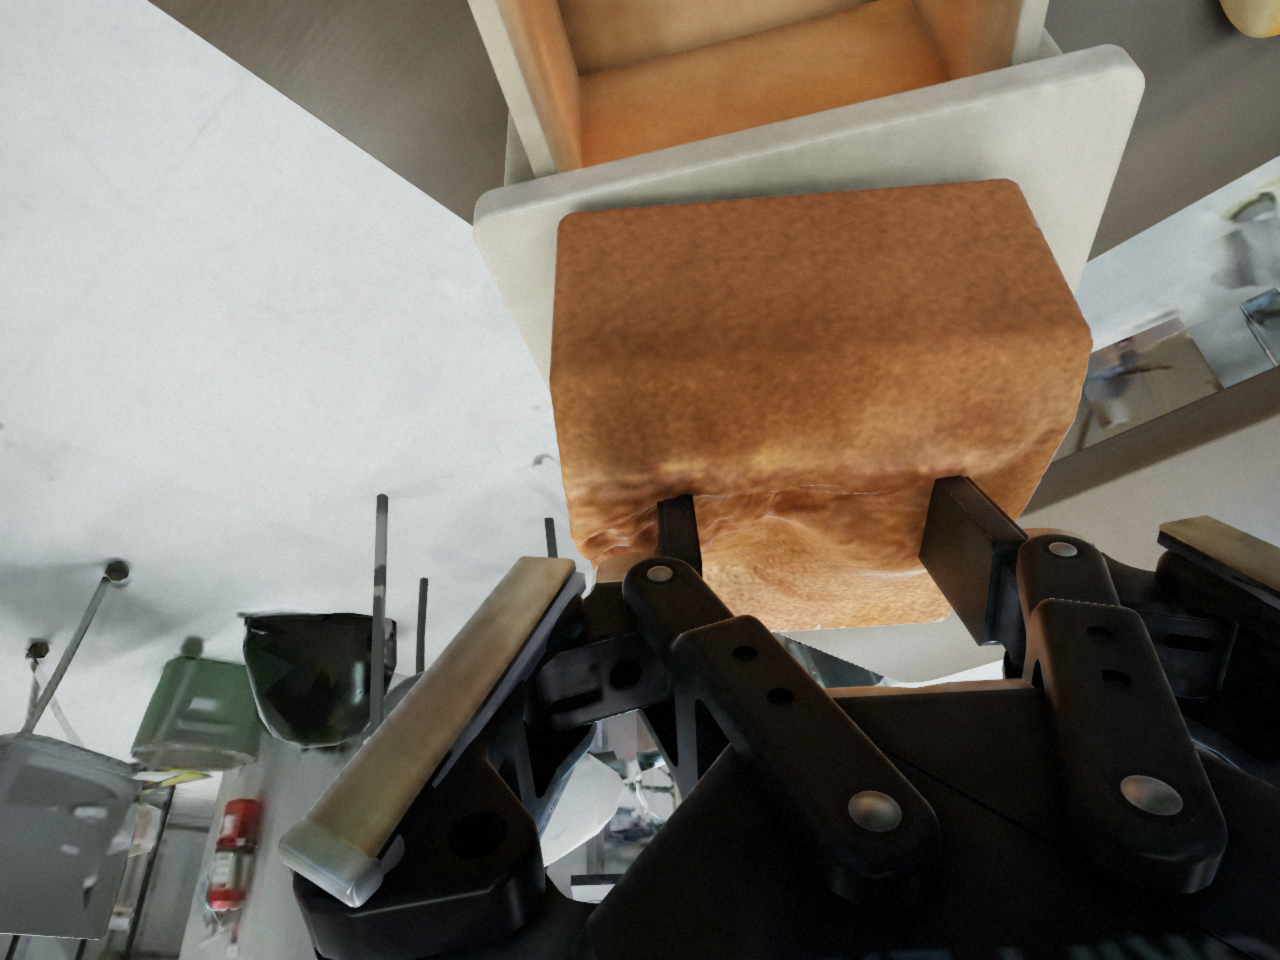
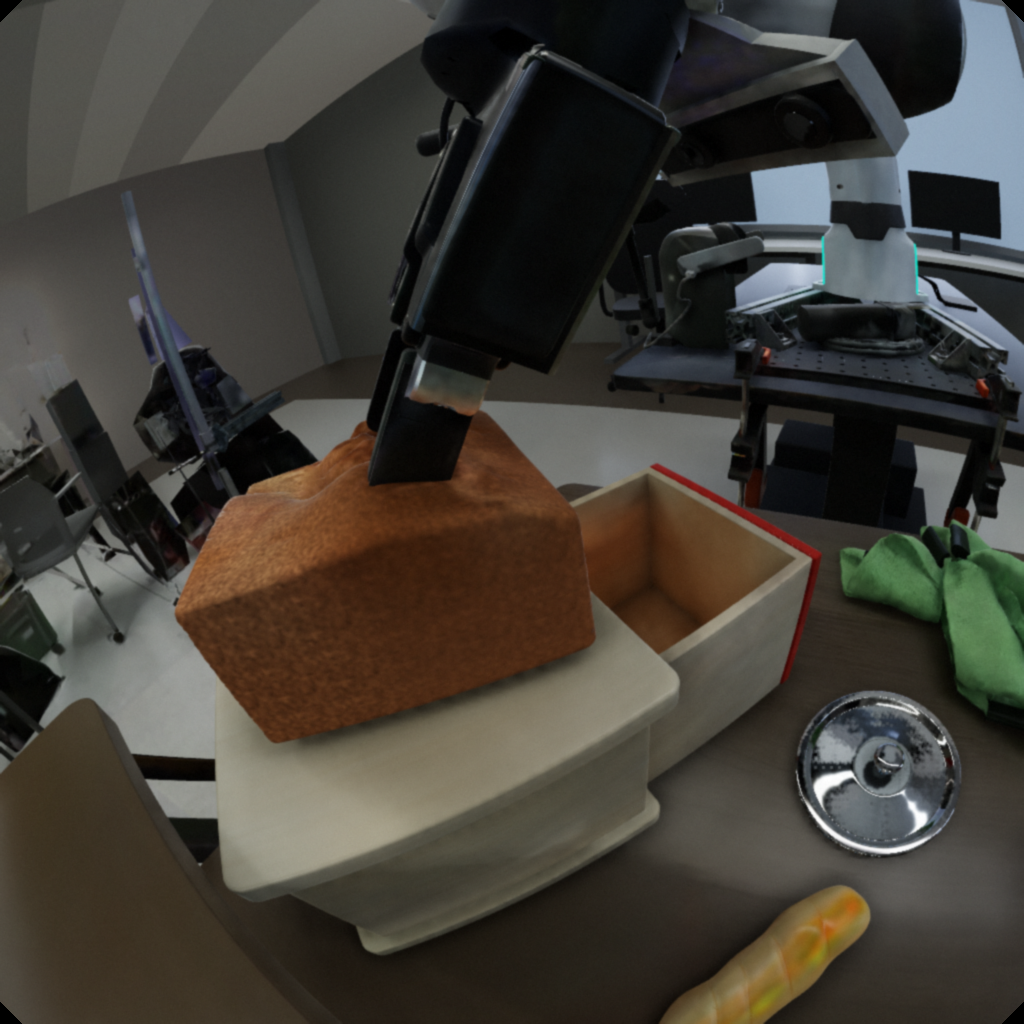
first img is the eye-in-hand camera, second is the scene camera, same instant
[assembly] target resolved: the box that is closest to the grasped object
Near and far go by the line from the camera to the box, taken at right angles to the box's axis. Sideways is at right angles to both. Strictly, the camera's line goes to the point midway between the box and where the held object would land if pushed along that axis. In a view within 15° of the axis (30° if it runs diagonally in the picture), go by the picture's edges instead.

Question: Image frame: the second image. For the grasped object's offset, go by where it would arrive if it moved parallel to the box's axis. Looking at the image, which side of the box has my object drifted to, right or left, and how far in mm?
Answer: Right, 14.8 mm

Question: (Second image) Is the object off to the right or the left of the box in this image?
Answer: The right

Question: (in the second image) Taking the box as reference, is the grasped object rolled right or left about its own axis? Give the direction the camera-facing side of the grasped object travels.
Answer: Left

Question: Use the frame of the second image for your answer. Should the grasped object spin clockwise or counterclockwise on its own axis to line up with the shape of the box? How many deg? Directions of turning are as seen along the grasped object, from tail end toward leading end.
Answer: 9° counterclockwise

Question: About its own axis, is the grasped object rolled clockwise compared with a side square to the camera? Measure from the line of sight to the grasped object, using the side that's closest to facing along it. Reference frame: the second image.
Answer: Yes

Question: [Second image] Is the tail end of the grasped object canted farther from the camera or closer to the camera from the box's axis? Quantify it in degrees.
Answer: 1° farther

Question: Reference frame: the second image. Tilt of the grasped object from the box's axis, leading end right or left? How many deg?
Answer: 1° left

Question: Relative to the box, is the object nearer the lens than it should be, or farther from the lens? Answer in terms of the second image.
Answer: Farther

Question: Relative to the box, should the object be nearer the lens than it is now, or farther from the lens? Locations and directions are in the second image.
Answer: Nearer
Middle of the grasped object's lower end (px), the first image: (765, 359)
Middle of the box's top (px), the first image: (802, 375)
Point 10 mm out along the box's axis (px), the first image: (808, 402)
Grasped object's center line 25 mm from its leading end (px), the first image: (777, 430)
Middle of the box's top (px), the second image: (386, 646)
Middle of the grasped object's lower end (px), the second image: (411, 607)
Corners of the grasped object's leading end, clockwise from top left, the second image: (295, 576), (508, 508), (596, 647), (275, 747)
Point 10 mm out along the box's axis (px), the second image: (376, 627)
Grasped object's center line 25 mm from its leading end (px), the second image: (389, 555)
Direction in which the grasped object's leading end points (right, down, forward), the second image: [0.19, 0.84, 0.50]
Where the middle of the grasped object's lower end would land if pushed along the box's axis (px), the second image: (414, 615)
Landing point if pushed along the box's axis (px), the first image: (763, 349)

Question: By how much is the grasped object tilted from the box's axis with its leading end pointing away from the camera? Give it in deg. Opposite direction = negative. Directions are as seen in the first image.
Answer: 1

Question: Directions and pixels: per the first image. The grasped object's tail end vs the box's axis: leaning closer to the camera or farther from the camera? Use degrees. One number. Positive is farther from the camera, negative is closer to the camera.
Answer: -1
